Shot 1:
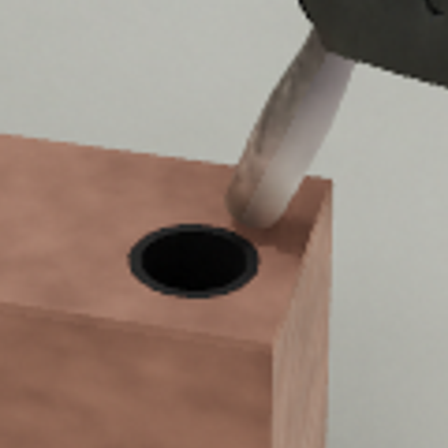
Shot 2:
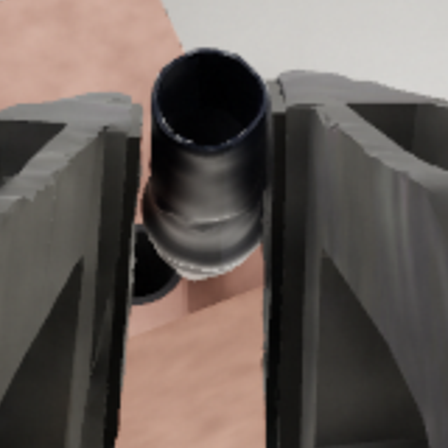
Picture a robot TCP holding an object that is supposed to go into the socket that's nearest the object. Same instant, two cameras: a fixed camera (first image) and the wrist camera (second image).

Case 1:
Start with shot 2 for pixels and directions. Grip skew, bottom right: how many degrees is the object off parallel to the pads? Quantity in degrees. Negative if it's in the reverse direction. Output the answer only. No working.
-1
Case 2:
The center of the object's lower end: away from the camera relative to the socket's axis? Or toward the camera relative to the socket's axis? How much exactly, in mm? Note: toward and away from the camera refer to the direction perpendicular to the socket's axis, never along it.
Toward, 2 mm
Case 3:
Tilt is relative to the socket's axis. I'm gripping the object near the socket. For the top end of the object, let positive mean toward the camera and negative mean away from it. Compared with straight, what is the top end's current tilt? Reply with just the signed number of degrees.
19
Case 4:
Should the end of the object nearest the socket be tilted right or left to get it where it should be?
right
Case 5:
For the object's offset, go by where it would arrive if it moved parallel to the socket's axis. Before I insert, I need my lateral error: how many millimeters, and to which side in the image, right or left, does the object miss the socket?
4 mm, right
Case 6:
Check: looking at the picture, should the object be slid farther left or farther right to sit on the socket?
Farther left
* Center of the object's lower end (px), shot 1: (247, 216)
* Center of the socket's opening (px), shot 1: (193, 260)
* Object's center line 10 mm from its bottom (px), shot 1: (305, 88)
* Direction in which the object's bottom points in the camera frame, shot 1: [-0.27, 0.79, 0.55]
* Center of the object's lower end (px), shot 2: (195, 262)
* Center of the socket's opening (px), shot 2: (138, 263)
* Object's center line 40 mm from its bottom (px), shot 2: (200, 102)
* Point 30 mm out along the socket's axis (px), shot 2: (78, 33)
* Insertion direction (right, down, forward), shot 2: [0.08, 0.66, 0.75]
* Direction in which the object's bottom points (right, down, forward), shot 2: [-0.06, 0.40, 0.91]
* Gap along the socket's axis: 1 mm
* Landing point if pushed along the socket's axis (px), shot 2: (196, 267)
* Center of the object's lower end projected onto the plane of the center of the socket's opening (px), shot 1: (247, 227)
